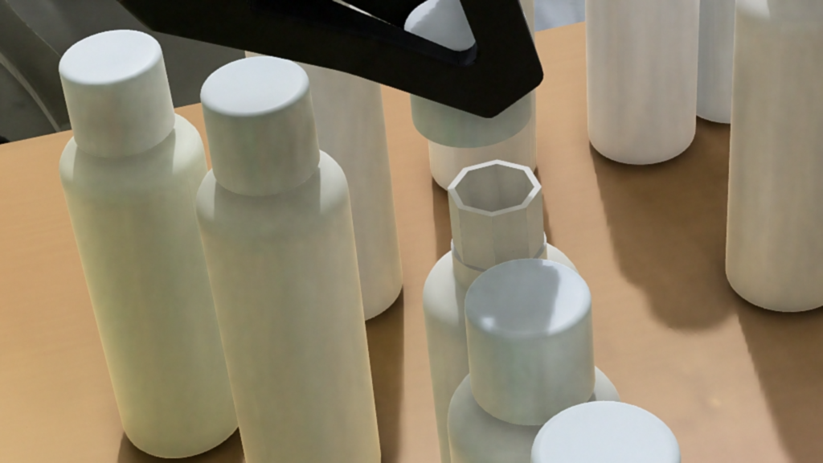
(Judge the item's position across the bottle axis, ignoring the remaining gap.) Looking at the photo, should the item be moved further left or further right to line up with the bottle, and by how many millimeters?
Further right, 3.5 mm
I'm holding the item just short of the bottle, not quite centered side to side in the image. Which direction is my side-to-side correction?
Rightward.
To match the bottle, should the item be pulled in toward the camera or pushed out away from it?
Pulled in
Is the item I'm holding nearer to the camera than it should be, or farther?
It's farther than it should be.
